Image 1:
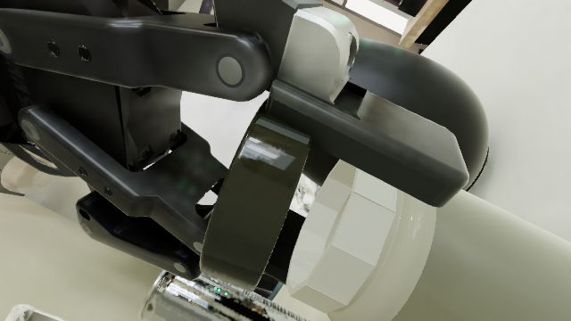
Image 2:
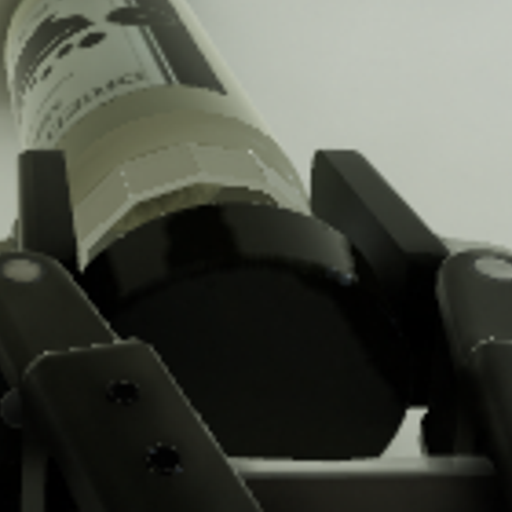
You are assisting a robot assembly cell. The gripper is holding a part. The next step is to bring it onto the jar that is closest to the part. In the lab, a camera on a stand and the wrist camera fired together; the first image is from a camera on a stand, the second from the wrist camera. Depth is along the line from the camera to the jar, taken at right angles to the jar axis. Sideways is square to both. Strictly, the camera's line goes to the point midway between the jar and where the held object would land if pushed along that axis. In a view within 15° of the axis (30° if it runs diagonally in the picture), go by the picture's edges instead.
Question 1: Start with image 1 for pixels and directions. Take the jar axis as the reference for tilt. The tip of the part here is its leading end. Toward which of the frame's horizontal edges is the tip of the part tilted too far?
Toward the top edge

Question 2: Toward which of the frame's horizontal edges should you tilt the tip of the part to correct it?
Toward the bottom edge
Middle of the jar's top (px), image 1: [320, 215]
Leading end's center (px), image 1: [285, 197]
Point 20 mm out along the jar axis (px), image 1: [248, 180]
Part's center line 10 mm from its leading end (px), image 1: [247, 183]
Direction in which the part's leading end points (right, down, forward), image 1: [0.94, 0.35, 0.01]
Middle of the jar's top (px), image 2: [198, 290]
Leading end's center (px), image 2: [219, 336]
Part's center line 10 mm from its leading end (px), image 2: [235, 392]
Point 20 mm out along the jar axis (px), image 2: [238, 388]
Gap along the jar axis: 9.9 mm
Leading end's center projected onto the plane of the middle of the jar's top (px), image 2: [201, 291]
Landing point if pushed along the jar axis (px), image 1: [320, 215]
